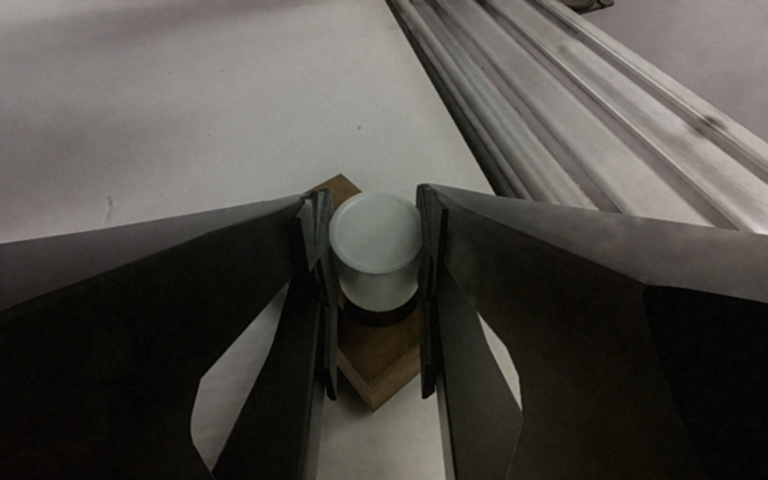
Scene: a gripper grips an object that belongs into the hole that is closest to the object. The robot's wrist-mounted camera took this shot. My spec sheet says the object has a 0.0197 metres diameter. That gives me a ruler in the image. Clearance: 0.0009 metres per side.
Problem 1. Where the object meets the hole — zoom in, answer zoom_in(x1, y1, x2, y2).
zoom_in(290, 170, 530, 410)
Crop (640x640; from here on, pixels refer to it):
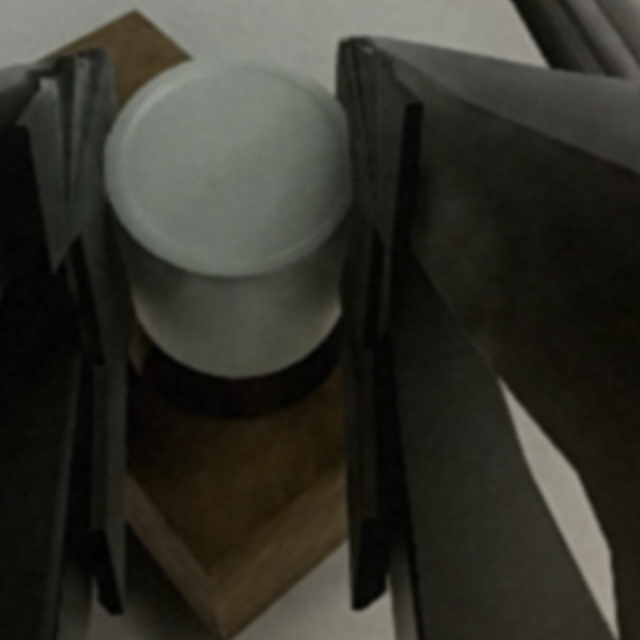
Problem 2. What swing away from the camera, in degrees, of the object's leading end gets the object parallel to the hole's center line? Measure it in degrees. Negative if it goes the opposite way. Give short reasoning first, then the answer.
If it were straight, the object would be seen about 35° from end-on
It's seen about 24° from end-on
Its back end leans 35 - 24 = 11° toward the camera, so its leading end points away from the camera
So: -11
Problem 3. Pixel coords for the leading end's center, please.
x=238, y=273
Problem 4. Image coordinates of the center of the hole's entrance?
x=236, y=316
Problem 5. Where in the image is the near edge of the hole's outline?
x=243, y=419
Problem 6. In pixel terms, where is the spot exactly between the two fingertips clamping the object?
x=234, y=120
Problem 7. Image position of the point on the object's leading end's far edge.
x=232, y=178
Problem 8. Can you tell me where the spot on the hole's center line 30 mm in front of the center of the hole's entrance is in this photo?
x=220, y=95
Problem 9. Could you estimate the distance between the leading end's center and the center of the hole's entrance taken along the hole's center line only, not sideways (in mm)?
6.9 mm
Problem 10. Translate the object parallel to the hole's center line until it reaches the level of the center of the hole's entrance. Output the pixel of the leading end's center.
x=241, y=314
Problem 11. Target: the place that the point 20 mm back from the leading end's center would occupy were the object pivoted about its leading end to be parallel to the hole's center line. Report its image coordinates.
x=228, y=121
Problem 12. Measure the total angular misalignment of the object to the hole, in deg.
11°
